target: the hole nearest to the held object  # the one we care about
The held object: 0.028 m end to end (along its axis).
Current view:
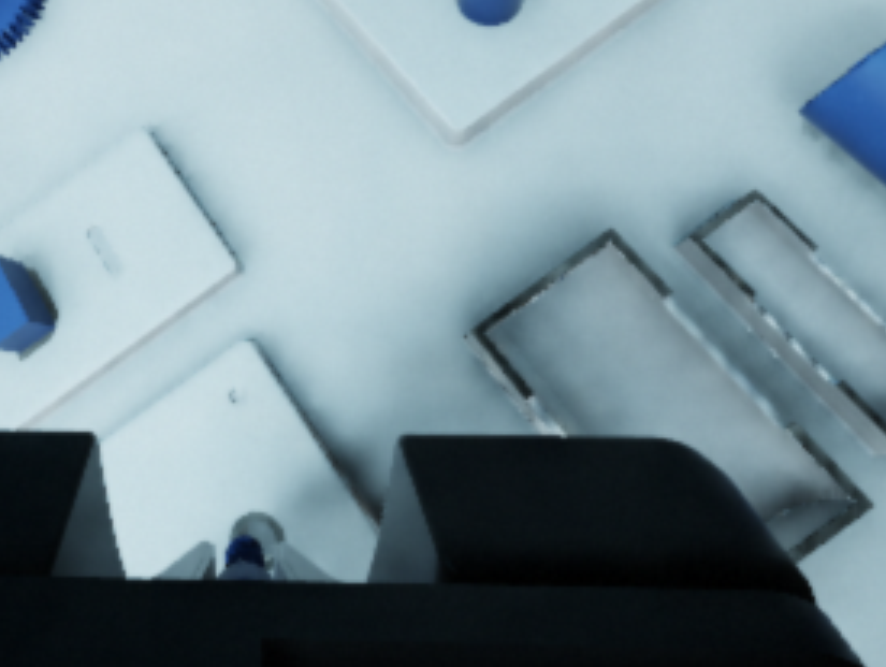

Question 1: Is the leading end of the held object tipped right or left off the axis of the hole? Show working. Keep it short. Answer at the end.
Leading end at (244, 555)
10 mm back along its center line: (244, 575)
If it were straight, that would be at (234, 564)
The difference has a component of 9.2 px right
At about 4.91 px/mm, that's 9.2 / 4.91 = 1.9 mm
Its rear end leans asin(1.9 / 10) = 11° that way, so its leading end points left
Final answer: left

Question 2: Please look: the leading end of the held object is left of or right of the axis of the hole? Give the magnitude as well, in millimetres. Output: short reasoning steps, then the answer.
Leading end at (244, 555), hole at (257, 542)
Gap along the axis ≈ 15.1 mm
Pushed straight in, it lands at (257, 543)
Its miss has a component of 0.2 px right
Scale that way ≈ 4.29 px/mm
Offset = 0.2 / 4.29 = 0.0 mm
Final answer: 0.0 mm

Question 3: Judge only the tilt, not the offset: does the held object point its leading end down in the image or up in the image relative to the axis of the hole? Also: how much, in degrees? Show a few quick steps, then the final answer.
Leading end at (244, 555)
10 mm back along its center line: (244, 575)
If it were straight, that would be at (234, 564)
The difference has a component of 10.0 px down in the image
At about 5.71 px/mm, that's 10.0 / 5.71 = 1.8 mm
Its rear end leans asin(1.8 / 10) = 10° that way, so its leading end points up in the image
Final answer: up, 10°
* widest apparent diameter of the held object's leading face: 43 px
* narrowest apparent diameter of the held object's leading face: 39 px
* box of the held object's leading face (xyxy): [224, 534, 264, 577]
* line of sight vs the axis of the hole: 14°
